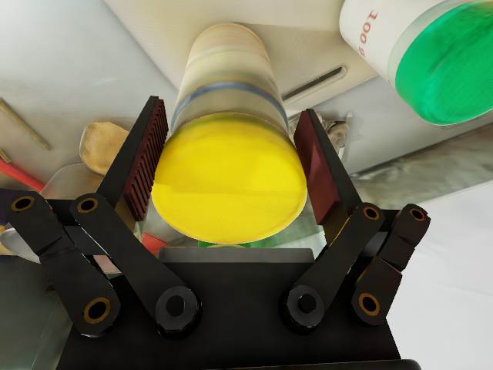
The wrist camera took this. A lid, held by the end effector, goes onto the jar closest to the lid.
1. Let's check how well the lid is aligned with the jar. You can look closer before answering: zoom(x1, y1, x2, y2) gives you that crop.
zoom(130, 40, 360, 270)
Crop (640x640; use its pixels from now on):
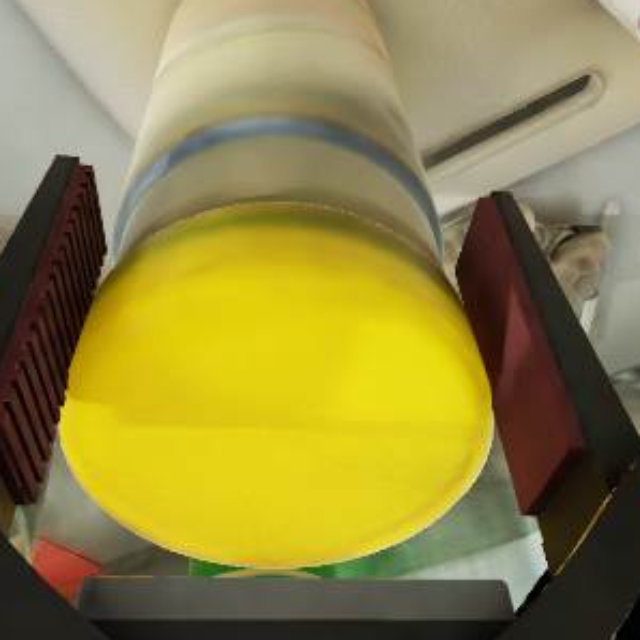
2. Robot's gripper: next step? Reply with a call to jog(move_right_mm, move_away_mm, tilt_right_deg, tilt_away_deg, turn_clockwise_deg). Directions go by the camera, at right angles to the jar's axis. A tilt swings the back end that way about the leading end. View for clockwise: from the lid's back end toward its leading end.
jog(0.4, -1.2, 1, 3, 0)
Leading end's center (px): (281, 376)
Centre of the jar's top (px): (282, 347)
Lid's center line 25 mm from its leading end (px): (281, 455)
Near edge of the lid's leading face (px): (277, 200)
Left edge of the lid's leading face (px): (87, 377)
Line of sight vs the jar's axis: 43°
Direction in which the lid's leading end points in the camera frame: [-0.05, -0.71, 0.70]
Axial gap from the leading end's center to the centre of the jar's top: 9 mm
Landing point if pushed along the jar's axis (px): (280, 350)
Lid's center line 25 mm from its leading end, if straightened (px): (282, 458)
